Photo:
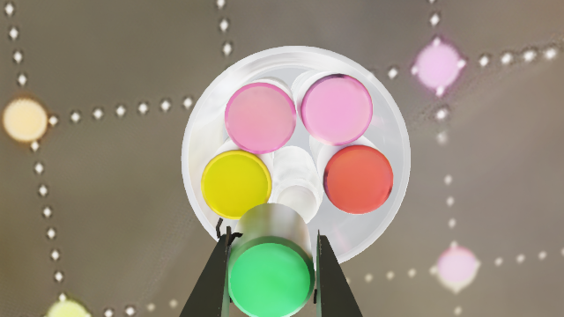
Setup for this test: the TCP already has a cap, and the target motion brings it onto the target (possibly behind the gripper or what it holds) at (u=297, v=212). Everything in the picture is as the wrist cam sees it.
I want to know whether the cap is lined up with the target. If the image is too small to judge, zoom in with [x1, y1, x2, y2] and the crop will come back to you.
[210, 170, 340, 300]
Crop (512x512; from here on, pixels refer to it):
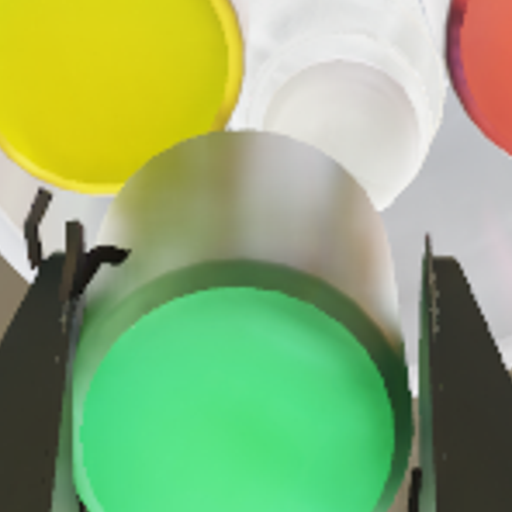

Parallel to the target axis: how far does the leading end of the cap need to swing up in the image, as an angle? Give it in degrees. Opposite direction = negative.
-3

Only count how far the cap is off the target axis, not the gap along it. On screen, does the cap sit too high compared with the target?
No

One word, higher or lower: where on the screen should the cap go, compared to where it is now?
higher
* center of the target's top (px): (345, 167)
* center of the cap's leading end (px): (242, 273)
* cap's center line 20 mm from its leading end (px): (238, 409)
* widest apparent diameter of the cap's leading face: 298 px
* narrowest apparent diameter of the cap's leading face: 283 px
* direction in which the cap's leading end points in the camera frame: [-0.01, -0.20, 0.98]

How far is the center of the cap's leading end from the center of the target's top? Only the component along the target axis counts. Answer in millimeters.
Hard to tell when looking along the axis: probably 8 to 25 mm. A look from the side would settle it.
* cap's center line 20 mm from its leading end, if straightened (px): (239, 386)
